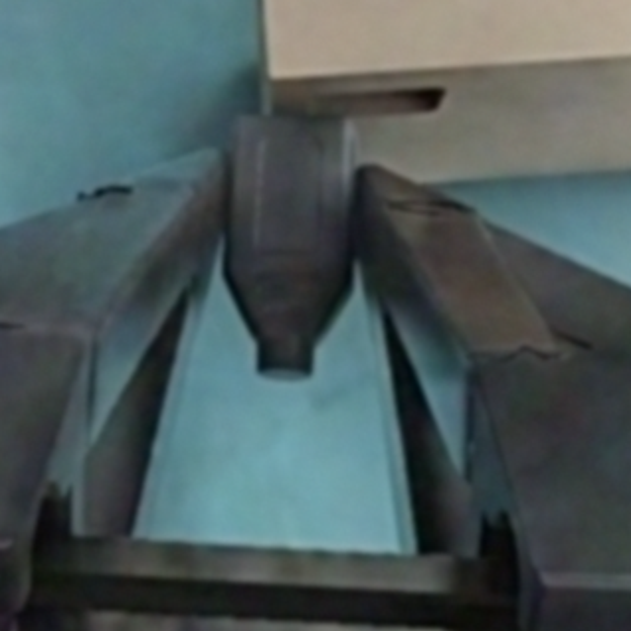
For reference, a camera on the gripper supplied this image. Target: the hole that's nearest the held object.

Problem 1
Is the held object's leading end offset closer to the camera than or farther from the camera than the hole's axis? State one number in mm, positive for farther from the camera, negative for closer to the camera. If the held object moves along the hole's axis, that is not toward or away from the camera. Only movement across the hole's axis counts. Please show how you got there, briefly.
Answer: Leading end at [295, 125], hole at [374, 104]
Gap along the axis ≈ 1.3 mm
Pushed straight in, it lands at [295, 117]
Its miss has a component of 5.8 px farther from the camera
Scale that way ≈ 2.08 px/mm
Offset = 5.8 / 2.08 = 2.8 mm
Final answer: 2.8
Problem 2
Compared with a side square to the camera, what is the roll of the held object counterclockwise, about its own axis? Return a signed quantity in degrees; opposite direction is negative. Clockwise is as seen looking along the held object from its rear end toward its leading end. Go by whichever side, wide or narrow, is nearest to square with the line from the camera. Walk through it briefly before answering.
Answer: Across its leading end, its midline runs from [235, 125] to [357, 126]
Square to the camera, that would run from [235, 123] to [356, 128]
So it's rolled about 6° counterclockwise
Final answer: 6
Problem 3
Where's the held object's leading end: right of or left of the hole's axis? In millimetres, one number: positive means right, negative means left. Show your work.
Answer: Leading end at [295, 125], hole at [374, 104]
Gap along the axis ≈ 1.3 mm
Pushed straight in, it lands at [295, 117]
Its miss has a component of 80.1 px left
Scale that way ≈ 7.07 px/mm
Offset = 80.1 / 7.07 = 11.3 mm
Final answer: -11.3
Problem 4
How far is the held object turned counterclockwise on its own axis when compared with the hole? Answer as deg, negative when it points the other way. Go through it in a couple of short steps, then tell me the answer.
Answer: Across its leading end, its midline runs from [235, 125] to [357, 126]
Matched to the hole, that would run from [235, 122] to [356, 128]
So it's rolled about 6° counterclockwise
Final answer: 6
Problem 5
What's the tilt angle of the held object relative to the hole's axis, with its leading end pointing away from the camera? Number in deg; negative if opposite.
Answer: 7
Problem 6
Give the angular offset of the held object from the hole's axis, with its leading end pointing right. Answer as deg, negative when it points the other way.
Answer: 6
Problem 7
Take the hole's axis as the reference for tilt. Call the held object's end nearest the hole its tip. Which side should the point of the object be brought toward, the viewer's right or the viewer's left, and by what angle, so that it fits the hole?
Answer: The viewer's left, 6°
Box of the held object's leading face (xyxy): [231, 111, 358, 140]
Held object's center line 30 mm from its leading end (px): [286, 336]
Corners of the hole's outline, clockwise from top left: [307, 95], [448, 86], [436, 112], [304, 120]
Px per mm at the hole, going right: 7.1
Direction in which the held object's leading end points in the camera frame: [0.05, -0.89, 0.46]
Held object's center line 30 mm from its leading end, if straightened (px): [313, 341]
